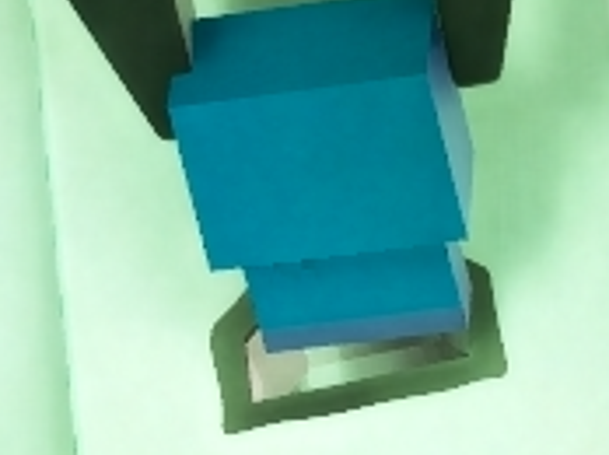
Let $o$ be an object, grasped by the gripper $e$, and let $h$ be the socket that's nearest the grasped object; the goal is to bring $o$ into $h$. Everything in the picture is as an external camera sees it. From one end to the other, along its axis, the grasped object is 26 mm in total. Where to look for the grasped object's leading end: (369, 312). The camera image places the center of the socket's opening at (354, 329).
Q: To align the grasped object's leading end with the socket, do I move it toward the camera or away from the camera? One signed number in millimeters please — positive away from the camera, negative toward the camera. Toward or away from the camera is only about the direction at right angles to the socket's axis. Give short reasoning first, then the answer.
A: Bottom at (369, 312), socket at (354, 329)
Gap along the axis ≈ 2.4 mm
Pushed straight in, it lands at (375, 328)
Its miss has a component of 6.8 px toward the camera
Scale that way ≈ 10.05 px/mm
Offset = 6.8 / 10.05 = 0.7 mm
Final answer: 0.7
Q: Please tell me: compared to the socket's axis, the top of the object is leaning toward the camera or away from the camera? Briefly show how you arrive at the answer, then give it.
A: Bottom at (369, 312)
20 mm back along its center line: (318, 112)
If it were straight, that would be at (317, 176)
The difference has a component of 69.0 px away from the camera
At about 10.19 px/mm, that's 69.0 / 10.19 = 6.8 mm
Its top leans asin(6.8 / 20) = 20° that way, so its bottom points toward the camera
Final answer: away
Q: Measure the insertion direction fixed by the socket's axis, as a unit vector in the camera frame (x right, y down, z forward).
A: [0.20, 0.50, 0.84]
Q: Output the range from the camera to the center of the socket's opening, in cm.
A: 48.9 cm
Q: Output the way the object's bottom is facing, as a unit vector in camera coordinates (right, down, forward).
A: [0.20, 0.77, 0.61]
